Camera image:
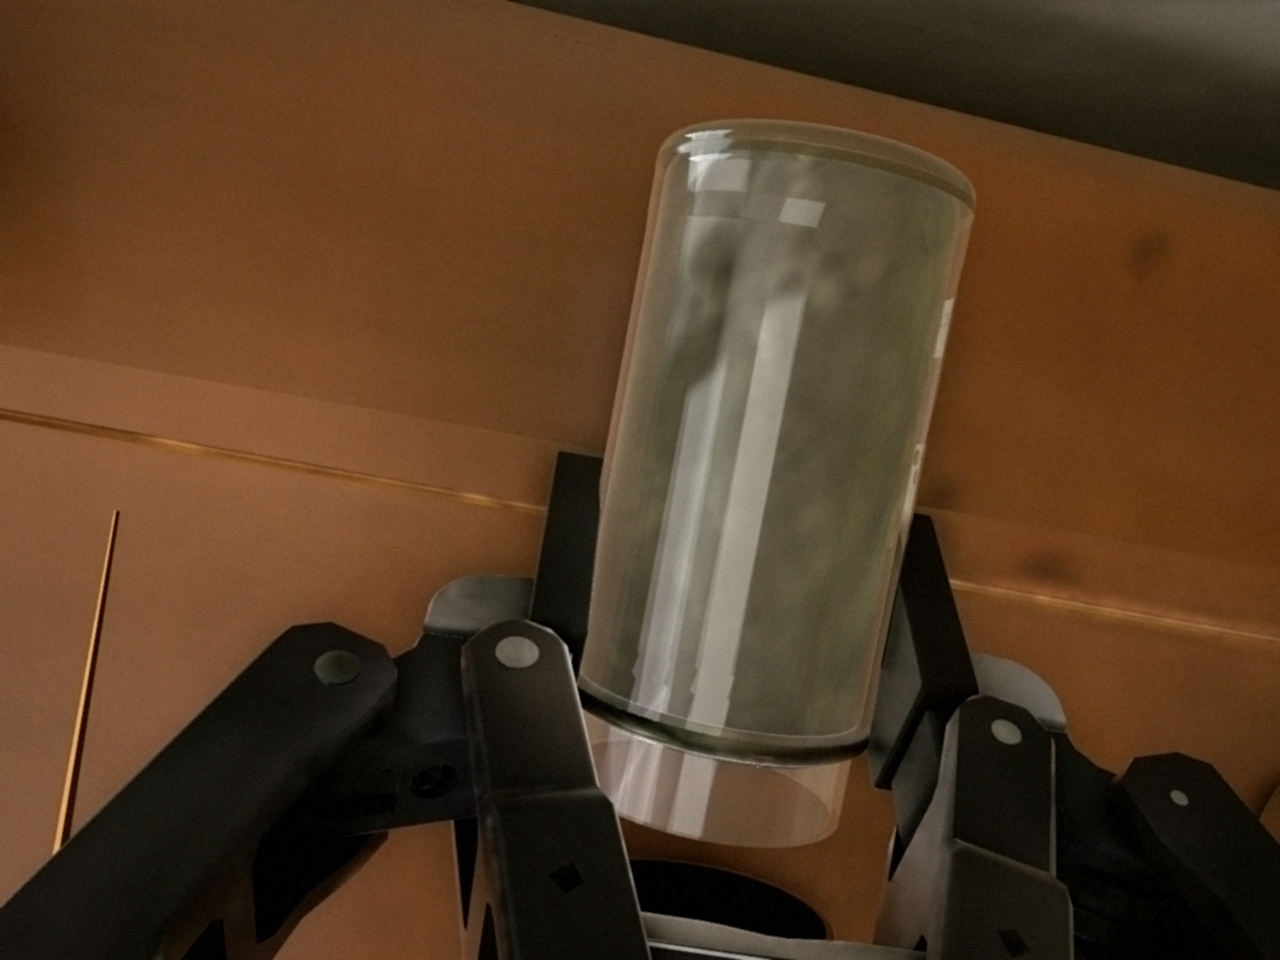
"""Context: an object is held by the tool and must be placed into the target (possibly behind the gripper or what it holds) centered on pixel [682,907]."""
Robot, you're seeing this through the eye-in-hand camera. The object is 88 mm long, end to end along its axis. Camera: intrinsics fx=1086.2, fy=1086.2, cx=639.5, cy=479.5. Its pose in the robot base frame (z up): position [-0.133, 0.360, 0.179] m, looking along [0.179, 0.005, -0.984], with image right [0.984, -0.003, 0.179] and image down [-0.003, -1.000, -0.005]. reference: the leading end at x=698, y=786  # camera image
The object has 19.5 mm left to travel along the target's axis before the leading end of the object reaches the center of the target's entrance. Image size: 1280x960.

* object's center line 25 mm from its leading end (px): x=731, y=614
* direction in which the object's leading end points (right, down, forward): [-0.18, 0.98, 0.06]
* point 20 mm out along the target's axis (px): x=698, y=771
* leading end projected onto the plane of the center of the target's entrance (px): x=682, y=924

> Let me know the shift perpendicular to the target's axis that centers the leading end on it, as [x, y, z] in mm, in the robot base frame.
[1.5, -0.2, -6.5]

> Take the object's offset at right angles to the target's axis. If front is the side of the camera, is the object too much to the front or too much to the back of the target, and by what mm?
Too much to the front, 6.7 mm.

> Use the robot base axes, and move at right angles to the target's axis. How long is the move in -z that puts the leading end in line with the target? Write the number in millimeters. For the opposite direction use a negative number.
6.5

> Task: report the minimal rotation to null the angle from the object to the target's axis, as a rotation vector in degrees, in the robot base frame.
[-6, 1, 3]

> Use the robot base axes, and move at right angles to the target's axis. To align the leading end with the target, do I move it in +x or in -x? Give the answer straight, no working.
+x

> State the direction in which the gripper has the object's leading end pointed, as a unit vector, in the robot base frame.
[-0.17, -0.98, -0.10]

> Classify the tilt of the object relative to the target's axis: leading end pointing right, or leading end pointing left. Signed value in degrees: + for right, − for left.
-4

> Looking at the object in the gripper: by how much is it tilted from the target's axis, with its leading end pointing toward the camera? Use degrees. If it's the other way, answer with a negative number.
-5

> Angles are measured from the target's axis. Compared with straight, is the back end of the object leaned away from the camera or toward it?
Toward the camera
